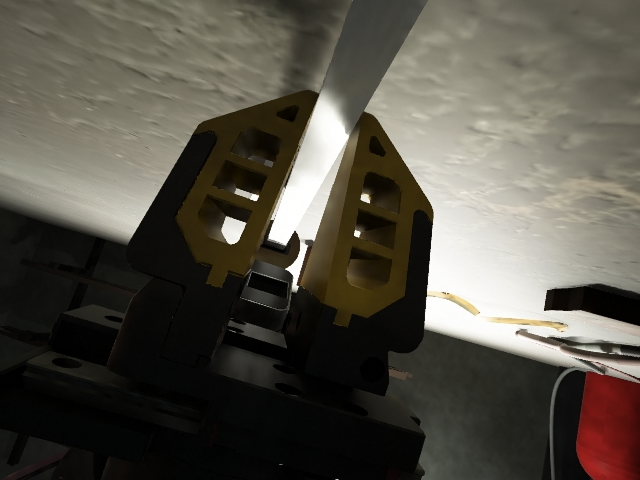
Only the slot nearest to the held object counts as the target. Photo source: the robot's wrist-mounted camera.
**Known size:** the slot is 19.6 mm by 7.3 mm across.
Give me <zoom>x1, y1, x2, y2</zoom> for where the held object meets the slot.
<zoom>220, 190, 320, 290</zoom>
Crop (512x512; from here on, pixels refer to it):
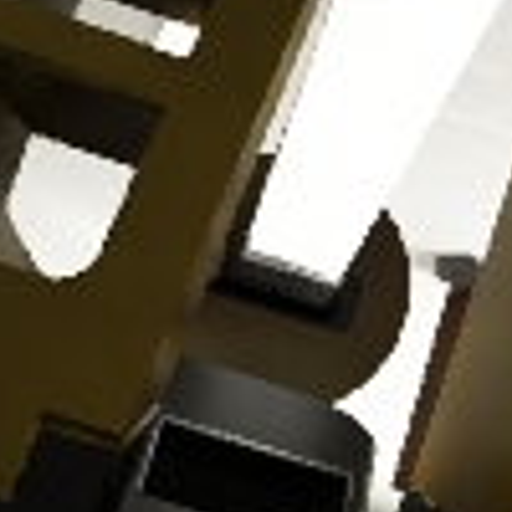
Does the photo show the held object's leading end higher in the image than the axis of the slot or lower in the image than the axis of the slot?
Higher
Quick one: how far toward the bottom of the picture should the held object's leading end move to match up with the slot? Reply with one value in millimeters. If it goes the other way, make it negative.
+1
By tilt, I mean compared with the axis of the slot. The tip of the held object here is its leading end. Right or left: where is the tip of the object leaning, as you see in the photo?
left
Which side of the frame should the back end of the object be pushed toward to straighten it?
Left
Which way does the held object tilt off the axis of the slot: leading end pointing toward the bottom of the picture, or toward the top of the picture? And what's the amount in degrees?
6° down
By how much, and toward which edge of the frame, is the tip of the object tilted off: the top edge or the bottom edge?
6° toward the bottom edge
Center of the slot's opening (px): (279,282)
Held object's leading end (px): (290,265)
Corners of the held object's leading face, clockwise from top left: (244,245), (339,273), (336,285), (240,257)
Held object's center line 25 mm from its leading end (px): (310,221)
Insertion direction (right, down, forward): [-0.18, 0.14, 0.97]
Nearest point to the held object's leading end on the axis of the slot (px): (283,275)
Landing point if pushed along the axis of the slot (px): (286,273)
